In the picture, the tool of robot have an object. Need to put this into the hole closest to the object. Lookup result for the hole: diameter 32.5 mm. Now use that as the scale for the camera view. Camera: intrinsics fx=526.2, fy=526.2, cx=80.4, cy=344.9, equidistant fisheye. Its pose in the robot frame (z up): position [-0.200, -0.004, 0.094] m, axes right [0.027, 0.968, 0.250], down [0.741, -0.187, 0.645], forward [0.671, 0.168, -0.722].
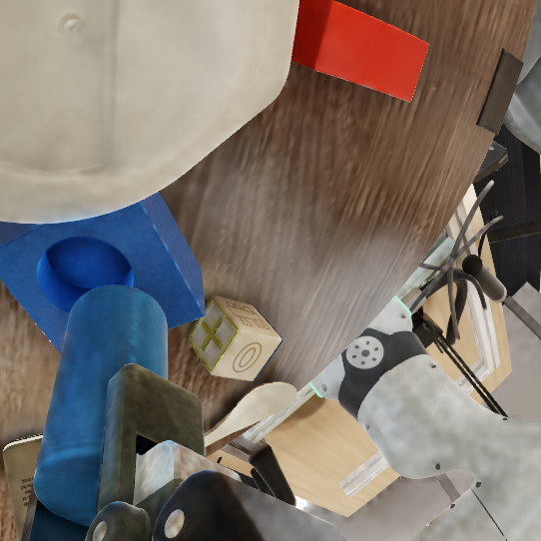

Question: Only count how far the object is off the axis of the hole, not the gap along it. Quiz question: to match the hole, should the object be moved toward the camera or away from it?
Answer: Away from it

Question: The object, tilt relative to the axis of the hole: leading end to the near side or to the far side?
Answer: far side

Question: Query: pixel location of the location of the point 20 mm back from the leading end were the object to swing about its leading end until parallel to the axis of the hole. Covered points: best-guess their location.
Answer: (112, 372)

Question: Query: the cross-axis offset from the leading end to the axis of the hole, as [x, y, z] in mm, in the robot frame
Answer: [0.0, -11.7, -4.6]

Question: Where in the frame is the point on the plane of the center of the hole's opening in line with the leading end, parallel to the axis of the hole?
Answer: (122, 280)

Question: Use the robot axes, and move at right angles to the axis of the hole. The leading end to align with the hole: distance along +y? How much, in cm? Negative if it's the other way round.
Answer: -1.2

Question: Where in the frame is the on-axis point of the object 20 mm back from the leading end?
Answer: (112, 370)

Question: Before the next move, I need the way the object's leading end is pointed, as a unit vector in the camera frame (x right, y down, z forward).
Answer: [0.12, -0.64, 0.76]

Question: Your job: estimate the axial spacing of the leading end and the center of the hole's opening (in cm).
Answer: 2.3 cm

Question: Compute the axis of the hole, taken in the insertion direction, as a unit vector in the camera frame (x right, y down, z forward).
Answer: [0.12, -0.67, 0.73]

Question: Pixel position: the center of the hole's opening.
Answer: (84, 278)

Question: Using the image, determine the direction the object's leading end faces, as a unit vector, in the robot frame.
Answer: [0.04, 0.36, -0.93]

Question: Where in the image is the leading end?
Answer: (117, 324)

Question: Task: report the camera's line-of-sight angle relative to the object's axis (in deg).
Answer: 38°

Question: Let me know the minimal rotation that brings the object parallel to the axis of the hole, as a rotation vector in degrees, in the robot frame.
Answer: [0, 2, 1]
